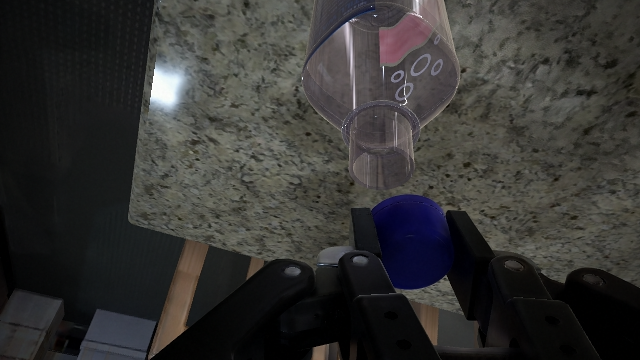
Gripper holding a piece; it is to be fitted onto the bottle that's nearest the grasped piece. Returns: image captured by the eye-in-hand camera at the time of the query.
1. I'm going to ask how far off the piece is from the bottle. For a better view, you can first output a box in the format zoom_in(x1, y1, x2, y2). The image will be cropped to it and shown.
zoom_in(290, 40, 520, 270)
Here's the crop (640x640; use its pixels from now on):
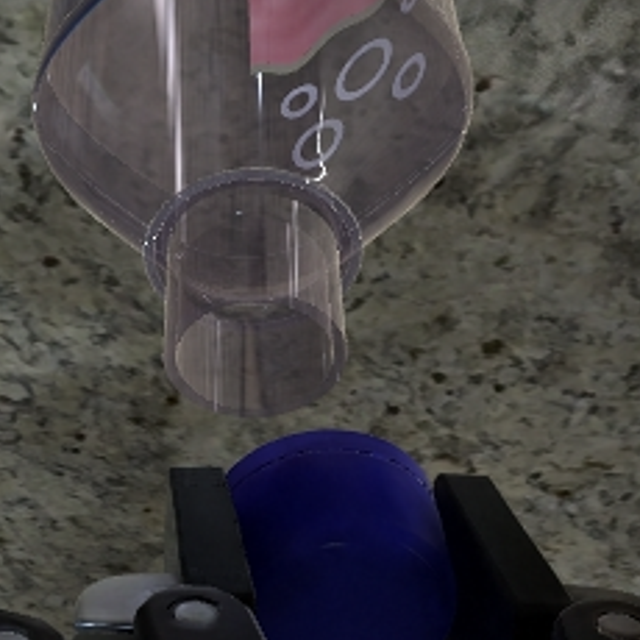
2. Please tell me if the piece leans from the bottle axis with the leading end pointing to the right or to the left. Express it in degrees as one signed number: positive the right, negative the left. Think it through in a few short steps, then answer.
Leading end at (319, 517)
10 mm back along its center line: (329, 569)
If it were straight, that would be at (323, 580)
The difference has a component of 6.4 px to the right
At about 8.0 px/mm, that's 6.4 / 8.0 = 0.8 mm
Its rear end leans asin(0.8 / 10) = 5° that way, so its leading end points to the left
So: -5
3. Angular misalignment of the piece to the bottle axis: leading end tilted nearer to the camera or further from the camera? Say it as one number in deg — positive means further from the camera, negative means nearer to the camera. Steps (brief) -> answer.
Leading end at (319, 517)
10 mm back along its center line: (329, 569)
If it were straight, that would be at (323, 580)
The difference has a component of 9.1 px nearer to the camera
At about 4.39 px/mm, that's 9.1 / 4.39 = 2.1 mm
Its rear end leans asin(2.1 / 10) = 12° that way, so its leading end points further from the camera
So: 12
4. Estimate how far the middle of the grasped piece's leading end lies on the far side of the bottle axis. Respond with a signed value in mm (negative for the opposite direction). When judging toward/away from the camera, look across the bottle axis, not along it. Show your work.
Leading end at (319, 517), bottle at (254, 358)
Gap along the axis ≈ 19.8 mm
Pushed straight on, it lands at (312, 404)
Its miss has a component of 48.6 px further from the camera
Scale that way ≈ 4.76 px/mm
Offset = 48.6 / 4.76 = 10.2 mm
So: 10.2
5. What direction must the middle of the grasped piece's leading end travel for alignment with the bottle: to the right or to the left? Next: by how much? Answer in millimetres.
7.8 mm left
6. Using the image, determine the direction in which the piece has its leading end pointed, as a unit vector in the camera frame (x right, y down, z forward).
[0.02, -0.59, 0.81]
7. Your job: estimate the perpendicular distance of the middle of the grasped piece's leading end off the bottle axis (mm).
12.9
